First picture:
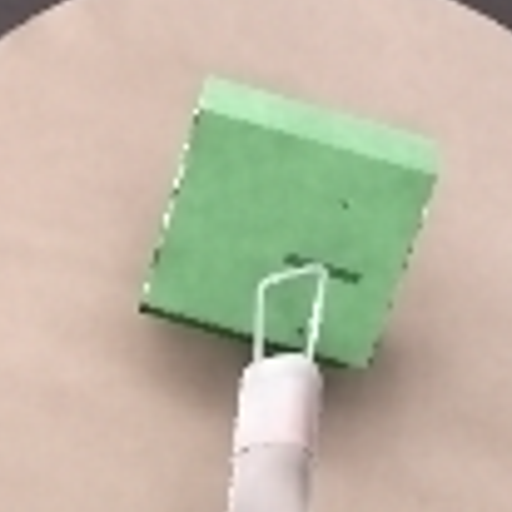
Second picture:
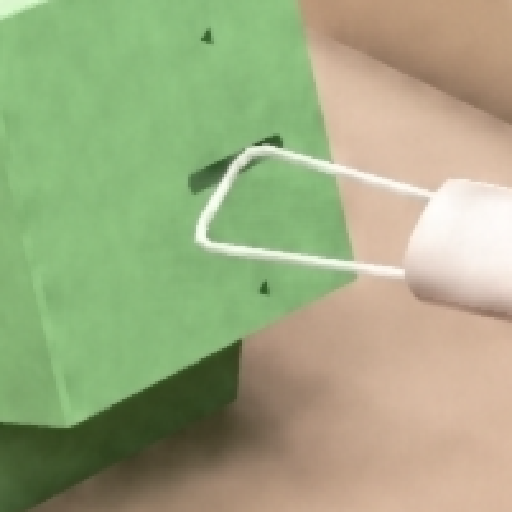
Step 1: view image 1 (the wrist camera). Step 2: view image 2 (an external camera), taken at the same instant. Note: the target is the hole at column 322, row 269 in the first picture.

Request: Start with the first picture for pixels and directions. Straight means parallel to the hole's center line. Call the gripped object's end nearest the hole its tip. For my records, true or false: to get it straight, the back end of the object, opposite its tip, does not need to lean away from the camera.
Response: True

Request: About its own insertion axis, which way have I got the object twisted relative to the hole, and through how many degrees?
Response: Counterclockwise, through 35.8 degrees.

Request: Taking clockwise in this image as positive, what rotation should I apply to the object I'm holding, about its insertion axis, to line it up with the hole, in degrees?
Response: +35.8°

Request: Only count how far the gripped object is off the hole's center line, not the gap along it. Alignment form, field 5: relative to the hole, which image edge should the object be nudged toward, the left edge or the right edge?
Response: Right edge

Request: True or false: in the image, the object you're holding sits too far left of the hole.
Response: True
